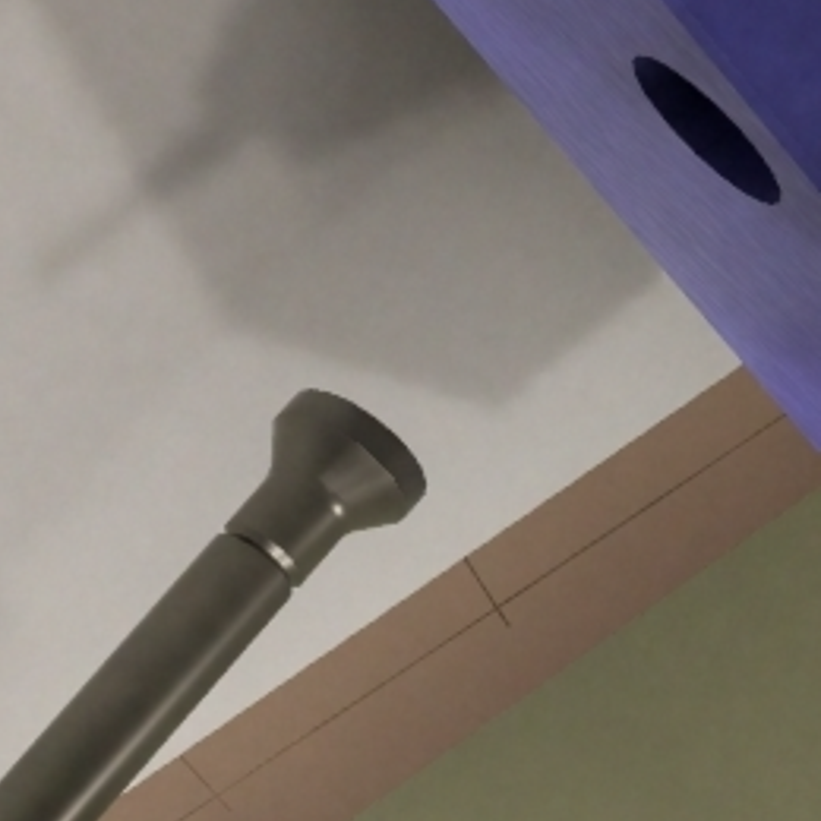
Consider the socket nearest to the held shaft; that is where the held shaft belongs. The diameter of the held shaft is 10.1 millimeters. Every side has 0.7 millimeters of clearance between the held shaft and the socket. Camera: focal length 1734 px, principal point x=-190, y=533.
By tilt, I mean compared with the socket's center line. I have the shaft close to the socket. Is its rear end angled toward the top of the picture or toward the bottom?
Bottom

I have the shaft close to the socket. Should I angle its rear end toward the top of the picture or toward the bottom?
Top

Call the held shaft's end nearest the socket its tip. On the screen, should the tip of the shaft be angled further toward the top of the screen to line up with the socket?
No

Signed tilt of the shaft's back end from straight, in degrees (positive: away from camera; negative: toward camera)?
-24°

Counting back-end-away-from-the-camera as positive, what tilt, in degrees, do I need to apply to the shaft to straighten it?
24 degrees

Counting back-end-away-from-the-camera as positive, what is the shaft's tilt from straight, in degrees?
-24 degrees

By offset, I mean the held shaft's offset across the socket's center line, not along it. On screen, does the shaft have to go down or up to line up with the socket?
Up

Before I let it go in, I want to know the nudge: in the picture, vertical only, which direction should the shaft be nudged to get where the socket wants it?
Up

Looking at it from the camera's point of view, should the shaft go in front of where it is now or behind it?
front
